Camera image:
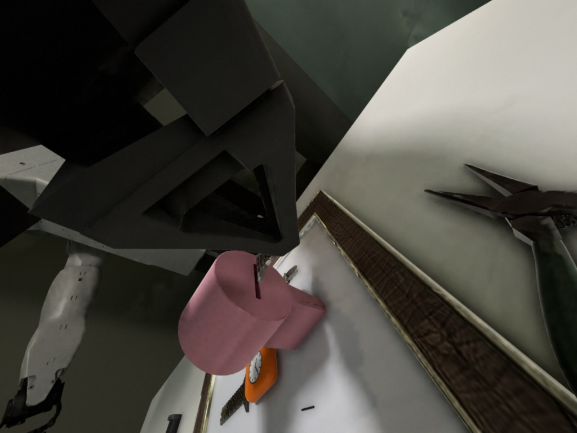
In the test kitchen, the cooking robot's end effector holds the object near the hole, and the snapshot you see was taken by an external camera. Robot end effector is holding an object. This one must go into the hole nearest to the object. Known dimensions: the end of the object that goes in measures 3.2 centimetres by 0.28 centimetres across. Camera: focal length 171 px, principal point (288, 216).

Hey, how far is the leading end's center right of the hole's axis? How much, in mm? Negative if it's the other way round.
-3.8
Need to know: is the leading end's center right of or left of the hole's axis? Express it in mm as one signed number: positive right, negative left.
-3.8
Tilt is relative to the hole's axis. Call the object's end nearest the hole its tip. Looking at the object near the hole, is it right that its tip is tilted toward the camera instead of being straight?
Yes
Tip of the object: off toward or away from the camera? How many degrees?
Toward, 7°
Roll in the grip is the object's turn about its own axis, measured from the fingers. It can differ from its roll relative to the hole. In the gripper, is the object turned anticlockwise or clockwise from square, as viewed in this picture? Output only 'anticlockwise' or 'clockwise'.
clockwise
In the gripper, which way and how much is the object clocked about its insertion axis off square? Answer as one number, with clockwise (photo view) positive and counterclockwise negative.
19°
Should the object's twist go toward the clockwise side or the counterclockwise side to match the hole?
counterclockwise
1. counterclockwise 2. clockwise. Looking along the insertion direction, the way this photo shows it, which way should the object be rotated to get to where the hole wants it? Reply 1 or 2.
1
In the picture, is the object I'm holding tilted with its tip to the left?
Yes
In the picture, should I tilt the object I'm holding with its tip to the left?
No
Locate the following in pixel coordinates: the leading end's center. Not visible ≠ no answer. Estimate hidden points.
(257, 267)
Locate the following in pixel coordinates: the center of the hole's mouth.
(256, 279)
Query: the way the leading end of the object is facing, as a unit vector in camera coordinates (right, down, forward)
[-0.64, 0.76, 0.05]
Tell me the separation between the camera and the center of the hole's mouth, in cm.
12.3 cm
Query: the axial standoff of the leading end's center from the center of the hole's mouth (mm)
6.9
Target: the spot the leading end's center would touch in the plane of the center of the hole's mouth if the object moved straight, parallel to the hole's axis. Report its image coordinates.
(252, 275)
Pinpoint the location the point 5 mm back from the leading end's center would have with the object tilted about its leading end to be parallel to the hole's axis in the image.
(262, 261)
